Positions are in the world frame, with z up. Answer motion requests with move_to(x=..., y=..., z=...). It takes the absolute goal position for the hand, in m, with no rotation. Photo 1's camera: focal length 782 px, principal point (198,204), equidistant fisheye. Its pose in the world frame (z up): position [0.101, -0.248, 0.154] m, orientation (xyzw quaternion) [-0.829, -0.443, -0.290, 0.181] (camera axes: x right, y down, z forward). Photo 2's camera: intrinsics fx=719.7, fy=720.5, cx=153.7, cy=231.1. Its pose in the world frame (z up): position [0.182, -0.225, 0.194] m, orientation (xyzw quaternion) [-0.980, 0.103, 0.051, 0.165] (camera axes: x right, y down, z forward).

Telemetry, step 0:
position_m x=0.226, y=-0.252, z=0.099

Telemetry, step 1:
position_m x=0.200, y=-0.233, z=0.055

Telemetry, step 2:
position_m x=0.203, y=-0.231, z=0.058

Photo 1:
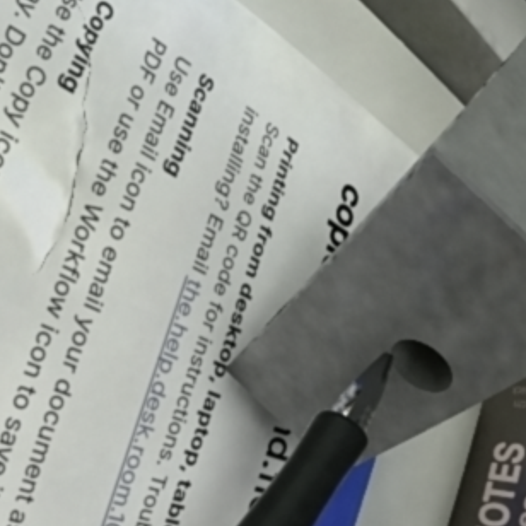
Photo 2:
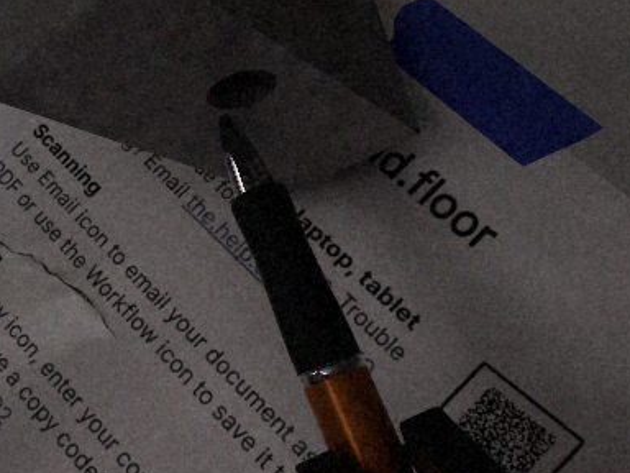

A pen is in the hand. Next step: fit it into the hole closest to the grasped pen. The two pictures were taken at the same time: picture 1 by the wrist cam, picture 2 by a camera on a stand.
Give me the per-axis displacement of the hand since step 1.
x=0.003, y=0.002, z=0.003
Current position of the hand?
x=0.203, y=-0.231, z=0.058
